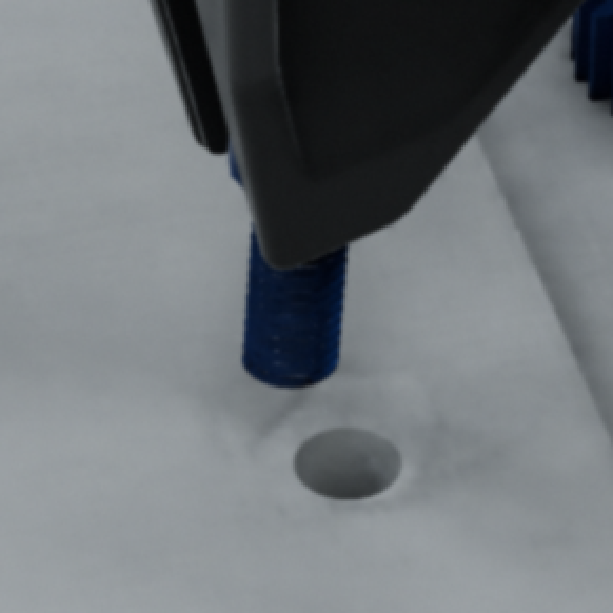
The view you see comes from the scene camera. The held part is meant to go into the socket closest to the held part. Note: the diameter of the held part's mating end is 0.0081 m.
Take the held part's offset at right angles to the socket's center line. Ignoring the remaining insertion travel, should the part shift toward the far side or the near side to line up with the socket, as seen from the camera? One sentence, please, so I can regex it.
It should shift toward the near side.

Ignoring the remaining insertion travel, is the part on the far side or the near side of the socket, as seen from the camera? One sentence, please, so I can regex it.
It is on the far side.

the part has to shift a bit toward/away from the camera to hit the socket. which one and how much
toward, 5.3 mm

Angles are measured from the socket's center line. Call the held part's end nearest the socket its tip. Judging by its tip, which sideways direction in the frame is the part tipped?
Left

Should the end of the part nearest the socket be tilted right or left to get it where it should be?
right

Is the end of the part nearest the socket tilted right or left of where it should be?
left

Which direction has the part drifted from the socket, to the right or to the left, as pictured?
It has drifted to the left.
